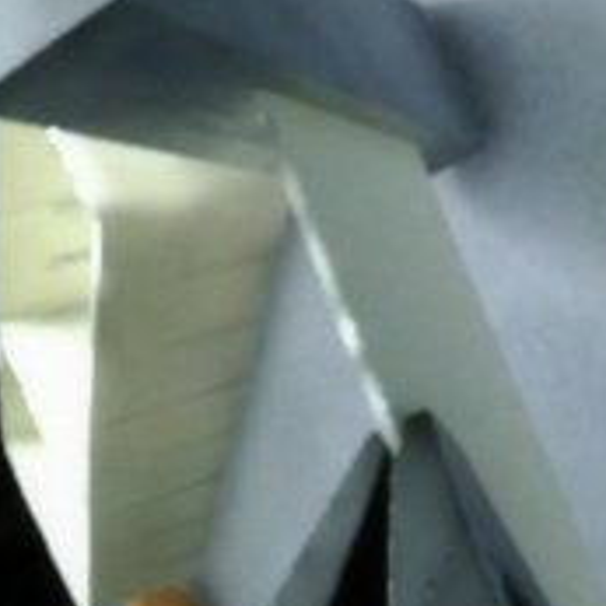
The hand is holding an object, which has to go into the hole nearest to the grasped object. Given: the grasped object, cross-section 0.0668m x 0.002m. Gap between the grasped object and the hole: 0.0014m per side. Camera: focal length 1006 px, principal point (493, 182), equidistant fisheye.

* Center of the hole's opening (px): (288, 144)
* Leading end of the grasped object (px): (346, 123)
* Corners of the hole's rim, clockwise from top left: (169, 123), (194, 108), (373, 159), (354, 170)
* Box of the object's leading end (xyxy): [251, 88, 415, 148]
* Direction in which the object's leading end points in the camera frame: [-0.39, -0.90, 0.20]
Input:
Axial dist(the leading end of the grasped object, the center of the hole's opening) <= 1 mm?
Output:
Yes
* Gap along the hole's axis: 0.3 mm
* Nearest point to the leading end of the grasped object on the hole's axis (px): (288, 146)
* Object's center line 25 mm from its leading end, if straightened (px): (398, 249)
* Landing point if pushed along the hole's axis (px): (345, 121)
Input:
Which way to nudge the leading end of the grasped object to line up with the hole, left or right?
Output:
Left
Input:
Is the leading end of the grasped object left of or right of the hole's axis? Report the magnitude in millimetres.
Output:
11.2 mm right
